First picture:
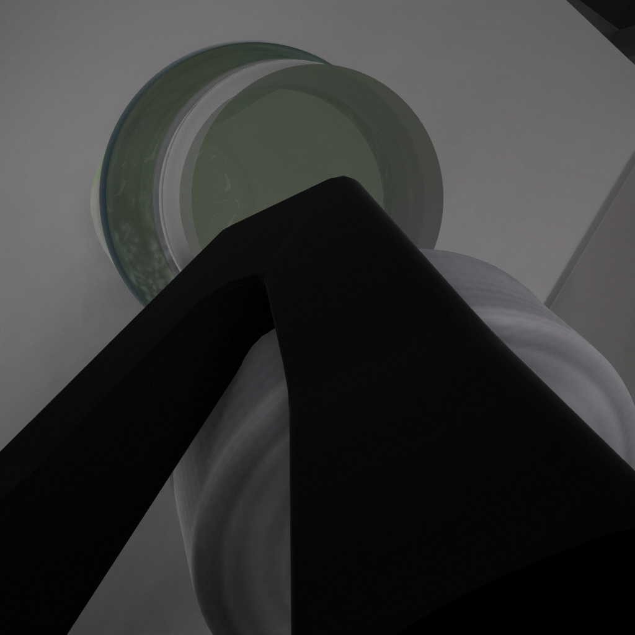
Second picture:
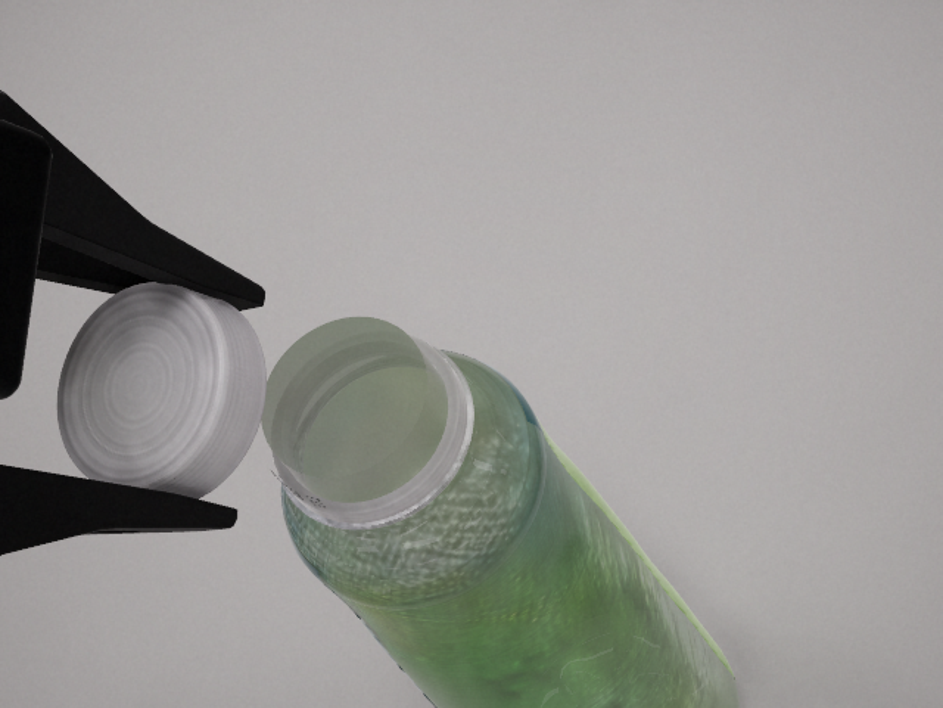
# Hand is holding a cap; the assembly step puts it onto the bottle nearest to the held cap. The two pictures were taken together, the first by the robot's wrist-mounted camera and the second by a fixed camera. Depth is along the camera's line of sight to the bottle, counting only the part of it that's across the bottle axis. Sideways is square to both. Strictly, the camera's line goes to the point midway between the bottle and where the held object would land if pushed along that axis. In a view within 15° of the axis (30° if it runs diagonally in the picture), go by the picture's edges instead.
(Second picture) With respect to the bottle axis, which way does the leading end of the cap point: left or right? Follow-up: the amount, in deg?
right, 18 degrees
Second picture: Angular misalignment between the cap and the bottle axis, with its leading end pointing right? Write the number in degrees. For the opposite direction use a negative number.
18
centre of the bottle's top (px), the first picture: (324, 201)
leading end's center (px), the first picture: (380, 443)
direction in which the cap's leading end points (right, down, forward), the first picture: [-0.27, -0.44, 0.86]
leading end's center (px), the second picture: (180, 400)
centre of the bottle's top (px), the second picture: (343, 396)
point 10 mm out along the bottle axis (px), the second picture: (323, 373)
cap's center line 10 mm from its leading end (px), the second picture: (146, 388)
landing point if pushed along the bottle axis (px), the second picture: (241, 465)
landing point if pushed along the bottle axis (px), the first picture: (299, 378)
